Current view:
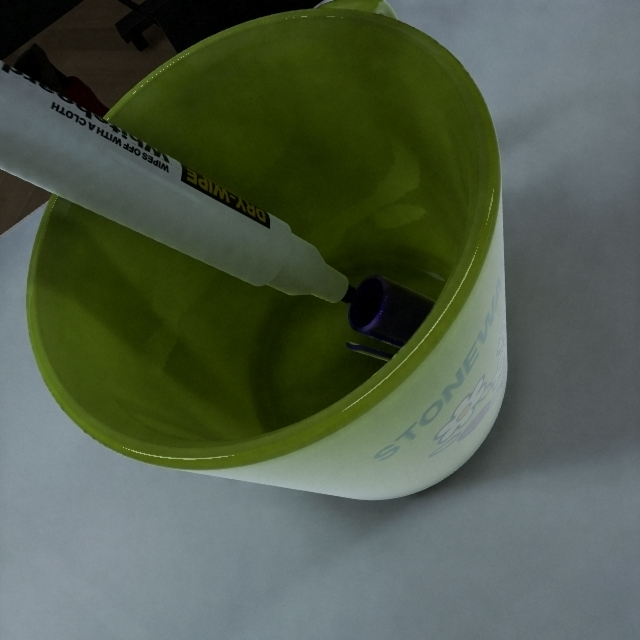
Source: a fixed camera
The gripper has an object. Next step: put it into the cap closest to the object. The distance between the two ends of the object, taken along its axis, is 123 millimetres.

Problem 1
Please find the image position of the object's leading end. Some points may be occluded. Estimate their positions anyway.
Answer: [358, 299]
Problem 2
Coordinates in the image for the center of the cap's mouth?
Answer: [366, 302]
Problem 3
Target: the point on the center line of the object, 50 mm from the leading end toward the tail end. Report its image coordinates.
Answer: [180, 208]
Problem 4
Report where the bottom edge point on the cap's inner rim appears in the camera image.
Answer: [355, 326]
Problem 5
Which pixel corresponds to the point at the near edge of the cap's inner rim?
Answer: [380, 308]
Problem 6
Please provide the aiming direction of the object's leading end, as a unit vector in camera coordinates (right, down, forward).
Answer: [0.73, 0.32, 0.61]
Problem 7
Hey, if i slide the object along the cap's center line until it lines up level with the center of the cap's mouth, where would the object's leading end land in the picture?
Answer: [366, 302]
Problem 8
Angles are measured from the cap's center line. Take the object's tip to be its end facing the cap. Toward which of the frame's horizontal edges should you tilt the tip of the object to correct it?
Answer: Toward the top edge
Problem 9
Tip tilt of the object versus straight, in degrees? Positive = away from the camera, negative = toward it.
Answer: +8°
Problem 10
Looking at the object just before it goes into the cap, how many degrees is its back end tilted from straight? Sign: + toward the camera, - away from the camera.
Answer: +8°
